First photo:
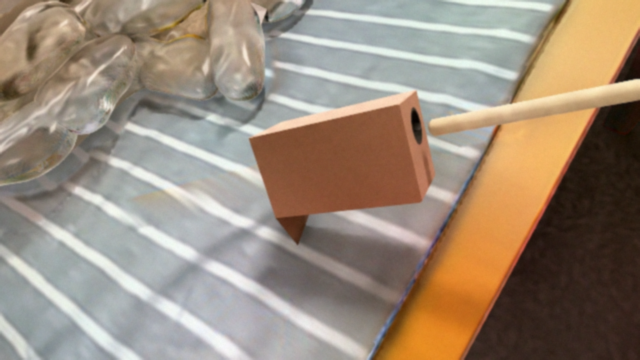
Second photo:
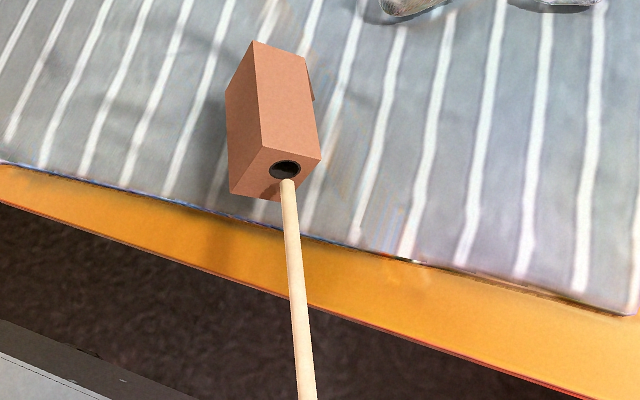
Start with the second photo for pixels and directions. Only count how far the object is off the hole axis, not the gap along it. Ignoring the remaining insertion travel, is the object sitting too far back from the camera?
Yes.
